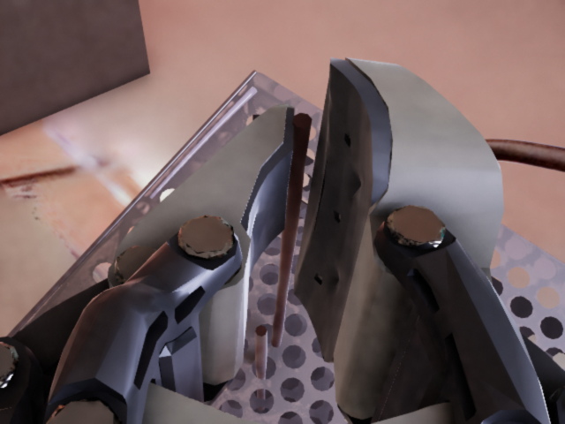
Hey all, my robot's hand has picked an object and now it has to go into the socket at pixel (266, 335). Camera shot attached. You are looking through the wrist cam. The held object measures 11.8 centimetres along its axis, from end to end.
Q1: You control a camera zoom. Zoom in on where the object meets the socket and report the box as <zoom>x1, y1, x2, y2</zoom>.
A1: <zoom>230, 280, 330, 380</zoom>
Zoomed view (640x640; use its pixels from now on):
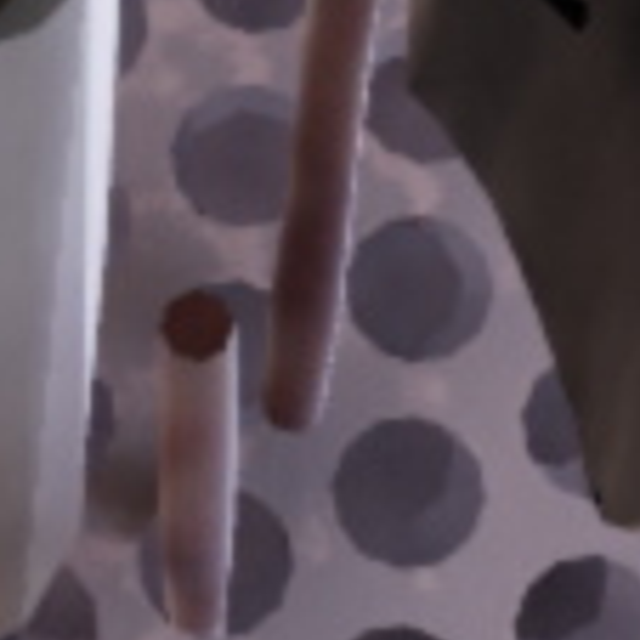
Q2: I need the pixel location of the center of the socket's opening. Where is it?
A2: (231, 355)
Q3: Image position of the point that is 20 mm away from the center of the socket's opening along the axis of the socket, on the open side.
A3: (234, 254)
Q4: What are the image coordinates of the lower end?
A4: (293, 403)
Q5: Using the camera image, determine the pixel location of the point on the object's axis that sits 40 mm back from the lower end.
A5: (330, 89)
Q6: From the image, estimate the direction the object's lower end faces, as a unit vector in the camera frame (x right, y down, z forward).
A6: [-0.05, 0.51, 0.86]
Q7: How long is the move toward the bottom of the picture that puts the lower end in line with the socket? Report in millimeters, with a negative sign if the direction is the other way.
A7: -3.3
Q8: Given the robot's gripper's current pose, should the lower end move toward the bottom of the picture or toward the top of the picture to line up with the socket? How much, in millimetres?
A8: Up, 3.3 mm
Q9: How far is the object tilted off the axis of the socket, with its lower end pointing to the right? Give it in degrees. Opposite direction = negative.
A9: -1
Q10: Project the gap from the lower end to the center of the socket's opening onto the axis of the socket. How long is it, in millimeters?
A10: Hard to tell when looking along the axis: about 0 to 24 mm. A side view would help.
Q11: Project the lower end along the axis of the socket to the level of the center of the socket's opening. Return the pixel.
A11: (292, 417)
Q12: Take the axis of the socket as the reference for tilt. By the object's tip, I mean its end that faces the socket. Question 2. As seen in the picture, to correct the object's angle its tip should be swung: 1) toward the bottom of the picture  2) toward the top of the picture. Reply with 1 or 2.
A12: 2
